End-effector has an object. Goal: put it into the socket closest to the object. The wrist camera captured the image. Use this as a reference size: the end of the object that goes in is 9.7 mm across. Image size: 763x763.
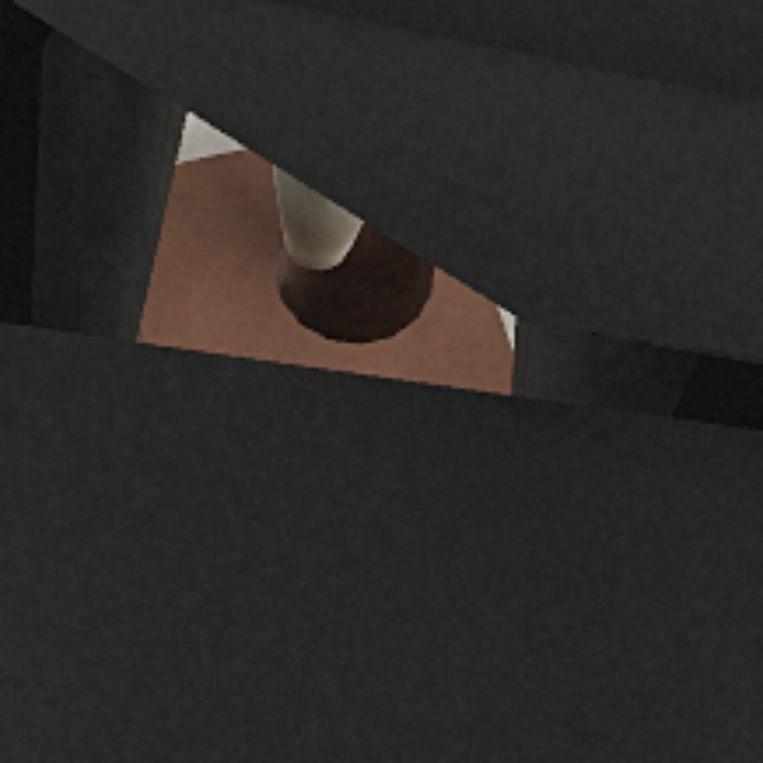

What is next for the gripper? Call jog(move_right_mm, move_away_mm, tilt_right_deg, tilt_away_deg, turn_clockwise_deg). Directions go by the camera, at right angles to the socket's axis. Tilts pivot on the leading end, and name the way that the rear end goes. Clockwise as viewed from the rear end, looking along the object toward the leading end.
jog(3.3, 0.0, 0, -5, 0)

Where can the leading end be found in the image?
(317, 242)

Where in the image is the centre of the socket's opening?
(354, 268)

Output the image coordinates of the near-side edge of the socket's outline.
(342, 343)

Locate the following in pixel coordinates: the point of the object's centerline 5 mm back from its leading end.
(322, 205)

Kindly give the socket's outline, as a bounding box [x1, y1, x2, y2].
[274, 197, 433, 343]

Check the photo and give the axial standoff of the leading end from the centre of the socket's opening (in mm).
3.2 mm

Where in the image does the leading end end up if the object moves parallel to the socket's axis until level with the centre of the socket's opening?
(314, 261)

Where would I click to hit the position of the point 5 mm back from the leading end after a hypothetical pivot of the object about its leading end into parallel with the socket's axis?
(321, 210)
